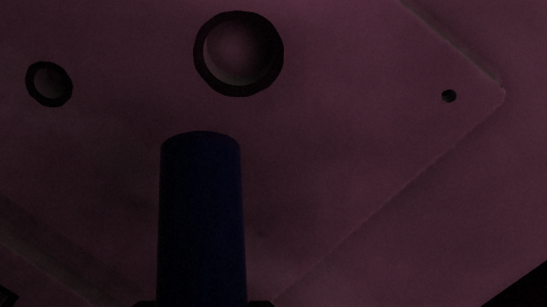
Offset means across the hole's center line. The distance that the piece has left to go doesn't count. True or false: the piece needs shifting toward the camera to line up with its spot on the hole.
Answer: True
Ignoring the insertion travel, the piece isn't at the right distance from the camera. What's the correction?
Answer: Bring it closer to the camera.
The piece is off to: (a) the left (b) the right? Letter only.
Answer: a
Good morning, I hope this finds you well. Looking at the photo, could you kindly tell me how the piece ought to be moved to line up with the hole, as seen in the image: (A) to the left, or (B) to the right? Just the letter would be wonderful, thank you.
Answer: B
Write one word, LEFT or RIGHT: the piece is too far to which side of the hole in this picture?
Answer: LEFT
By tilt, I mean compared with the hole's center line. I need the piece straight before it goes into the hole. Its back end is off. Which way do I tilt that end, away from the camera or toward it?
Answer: Toward the camera.
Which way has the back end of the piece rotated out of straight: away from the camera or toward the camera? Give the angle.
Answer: Away from the camera, 34.9°
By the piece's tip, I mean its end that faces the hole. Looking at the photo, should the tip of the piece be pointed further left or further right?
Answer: It should be pointed further right.
